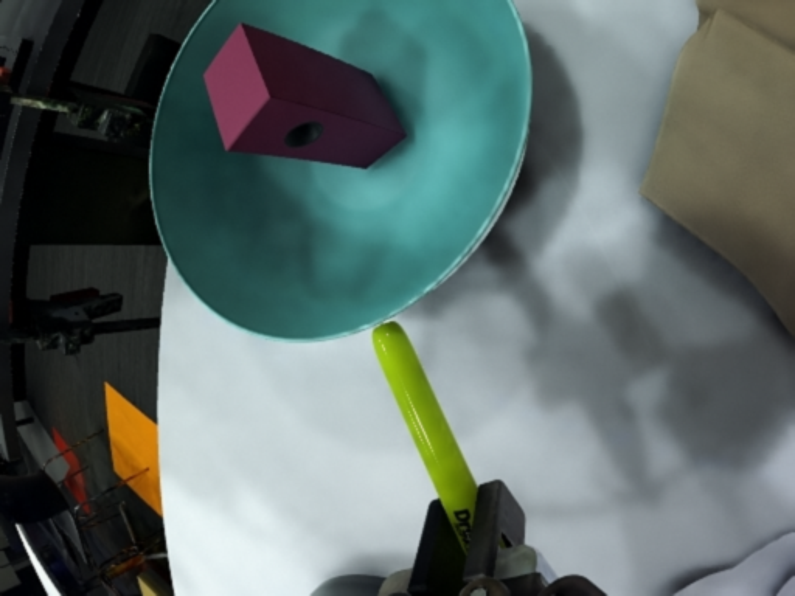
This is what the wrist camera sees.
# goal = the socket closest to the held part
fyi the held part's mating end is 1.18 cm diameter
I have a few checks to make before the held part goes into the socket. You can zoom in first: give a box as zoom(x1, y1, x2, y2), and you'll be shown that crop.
zoom(40, 50, 500, 510)
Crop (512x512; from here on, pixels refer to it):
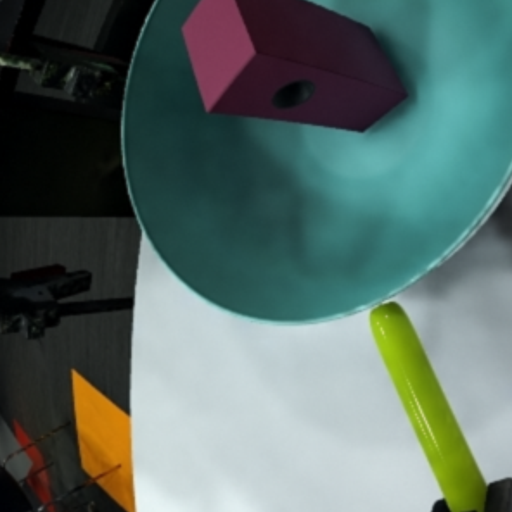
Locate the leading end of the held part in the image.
(382, 306)
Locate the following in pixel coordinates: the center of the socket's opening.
(293, 94)
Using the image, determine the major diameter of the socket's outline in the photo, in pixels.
40 px
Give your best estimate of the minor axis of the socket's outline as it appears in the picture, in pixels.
21 px
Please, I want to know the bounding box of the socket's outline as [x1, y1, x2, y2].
[274, 81, 312, 107]
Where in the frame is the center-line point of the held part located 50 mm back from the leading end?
(455, 468)
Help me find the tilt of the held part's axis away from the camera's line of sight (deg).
77.4 degrees
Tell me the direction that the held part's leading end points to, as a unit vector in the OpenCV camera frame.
[-0.40, -0.87, 0.27]
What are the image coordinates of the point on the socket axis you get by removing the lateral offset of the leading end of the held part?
(388, 304)
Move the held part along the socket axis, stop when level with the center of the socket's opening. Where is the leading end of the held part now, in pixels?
(288, 96)
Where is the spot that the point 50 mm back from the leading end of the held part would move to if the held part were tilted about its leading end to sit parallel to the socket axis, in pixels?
(454, 461)
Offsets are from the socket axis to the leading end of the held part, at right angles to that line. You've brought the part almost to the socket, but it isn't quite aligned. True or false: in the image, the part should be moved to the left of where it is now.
False
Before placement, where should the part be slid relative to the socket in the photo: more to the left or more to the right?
It should be slid more to the right.
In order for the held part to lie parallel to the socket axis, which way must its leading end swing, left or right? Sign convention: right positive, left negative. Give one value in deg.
-0.5
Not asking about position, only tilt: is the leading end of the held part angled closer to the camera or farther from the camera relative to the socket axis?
farther
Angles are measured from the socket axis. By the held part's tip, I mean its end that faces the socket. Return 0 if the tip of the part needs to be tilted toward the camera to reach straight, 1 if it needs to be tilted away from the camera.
0
